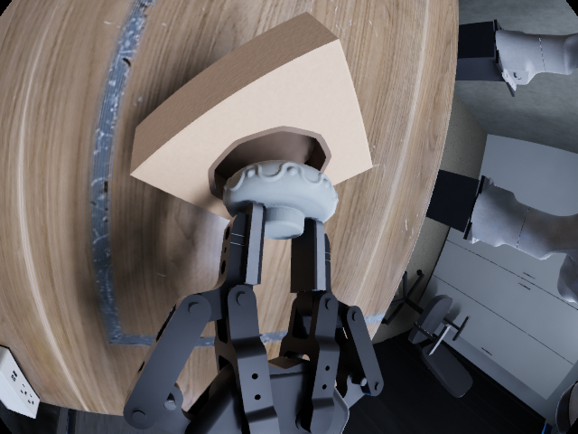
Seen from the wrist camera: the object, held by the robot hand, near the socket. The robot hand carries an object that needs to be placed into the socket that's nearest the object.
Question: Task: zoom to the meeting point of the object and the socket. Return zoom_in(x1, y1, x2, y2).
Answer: zoom_in(130, 30, 370, 270)
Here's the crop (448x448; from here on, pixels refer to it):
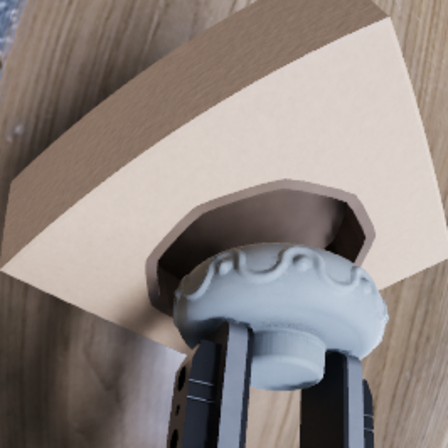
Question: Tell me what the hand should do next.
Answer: Swing the object's tail end 17.7° right, pivoting on its leading end. Move the object 0.26 cm left. Then push it straight in.
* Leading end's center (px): (280, 295)
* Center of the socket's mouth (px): (263, 268)
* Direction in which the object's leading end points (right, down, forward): [0.02, -0.91, 0.40]
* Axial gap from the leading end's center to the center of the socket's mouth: 1.04 cm
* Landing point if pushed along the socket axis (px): (271, 267)
